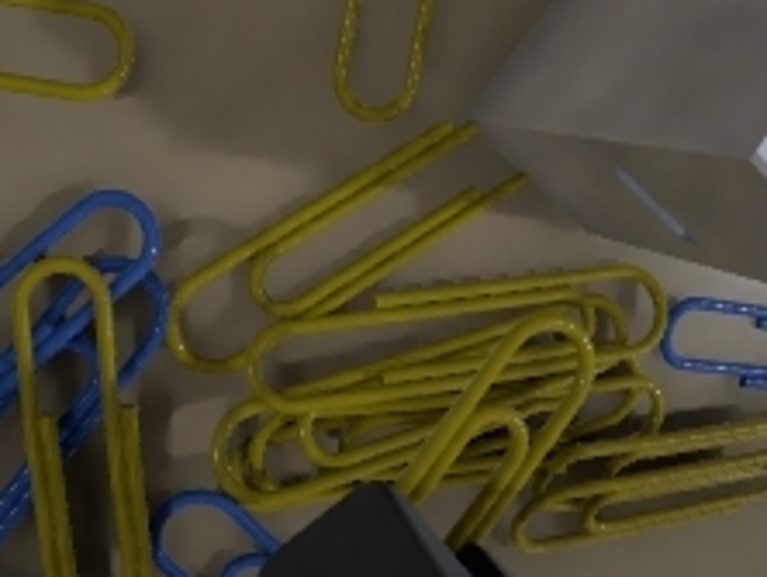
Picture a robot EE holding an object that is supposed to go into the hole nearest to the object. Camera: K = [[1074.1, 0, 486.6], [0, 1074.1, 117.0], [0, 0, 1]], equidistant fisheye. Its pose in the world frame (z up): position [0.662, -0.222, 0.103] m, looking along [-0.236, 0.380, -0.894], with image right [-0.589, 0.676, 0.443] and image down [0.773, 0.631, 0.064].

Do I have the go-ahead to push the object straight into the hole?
No. Roll the object 5° anticlockwise, as seen from its rear end. Then slide it straight in.
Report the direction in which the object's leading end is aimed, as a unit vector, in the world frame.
[-1.00, 0.00, -0.01]
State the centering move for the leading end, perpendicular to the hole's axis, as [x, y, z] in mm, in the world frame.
[0.0, -0.3, -0.2]
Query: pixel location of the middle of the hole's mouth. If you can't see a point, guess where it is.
(654, 206)
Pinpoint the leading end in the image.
(577, 322)
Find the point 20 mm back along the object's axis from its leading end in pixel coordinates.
(442, 508)
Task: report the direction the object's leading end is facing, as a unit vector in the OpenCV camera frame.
[0.59, -0.77, 0.25]
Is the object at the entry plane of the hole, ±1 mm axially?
no
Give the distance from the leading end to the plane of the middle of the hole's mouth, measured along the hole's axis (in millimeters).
13 mm
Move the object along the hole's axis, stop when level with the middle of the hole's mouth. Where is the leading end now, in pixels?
(657, 208)
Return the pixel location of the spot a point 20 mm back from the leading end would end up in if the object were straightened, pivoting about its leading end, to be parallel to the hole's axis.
(442, 507)
